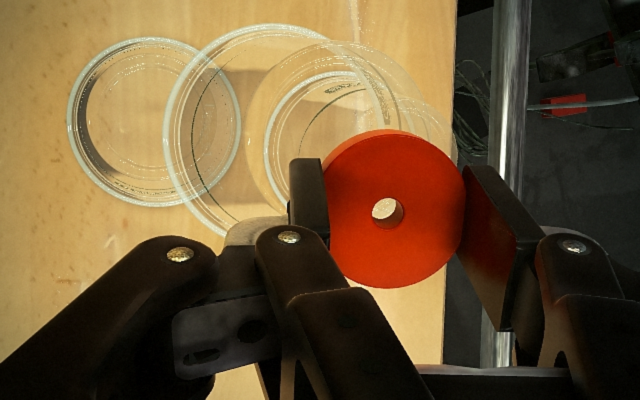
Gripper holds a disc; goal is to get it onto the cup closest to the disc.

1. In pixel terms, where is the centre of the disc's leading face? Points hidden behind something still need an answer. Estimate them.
[383, 203]
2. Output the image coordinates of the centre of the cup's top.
[339, 138]
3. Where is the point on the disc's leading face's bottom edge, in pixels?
[368, 274]
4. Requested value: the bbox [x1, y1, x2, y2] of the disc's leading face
[308, 129, 457, 274]
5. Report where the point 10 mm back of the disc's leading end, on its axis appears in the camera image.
[390, 213]
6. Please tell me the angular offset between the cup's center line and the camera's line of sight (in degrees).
14
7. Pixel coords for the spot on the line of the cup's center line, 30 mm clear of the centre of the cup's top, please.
[372, 139]
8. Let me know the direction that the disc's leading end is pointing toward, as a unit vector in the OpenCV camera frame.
[-0.08, -0.22, 0.97]
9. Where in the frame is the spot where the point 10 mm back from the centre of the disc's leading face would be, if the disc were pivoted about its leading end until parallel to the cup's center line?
[397, 207]
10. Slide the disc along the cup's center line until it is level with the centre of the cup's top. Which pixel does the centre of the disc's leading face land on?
[361, 196]
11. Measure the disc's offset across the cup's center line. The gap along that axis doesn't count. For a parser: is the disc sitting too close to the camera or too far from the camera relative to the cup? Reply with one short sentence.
It is too far from the camera.
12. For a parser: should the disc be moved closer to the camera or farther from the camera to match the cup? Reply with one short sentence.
It should be moved closer to the camera.
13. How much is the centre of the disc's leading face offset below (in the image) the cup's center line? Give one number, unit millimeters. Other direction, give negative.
15
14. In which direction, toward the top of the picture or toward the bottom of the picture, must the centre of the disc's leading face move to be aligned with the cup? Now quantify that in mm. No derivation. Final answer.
15 mm up
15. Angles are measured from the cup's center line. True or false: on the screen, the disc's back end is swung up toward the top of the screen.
False
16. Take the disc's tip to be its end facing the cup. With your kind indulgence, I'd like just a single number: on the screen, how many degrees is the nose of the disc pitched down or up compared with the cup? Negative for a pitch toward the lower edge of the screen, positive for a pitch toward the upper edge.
+9°
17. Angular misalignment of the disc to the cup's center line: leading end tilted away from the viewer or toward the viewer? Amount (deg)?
7° away
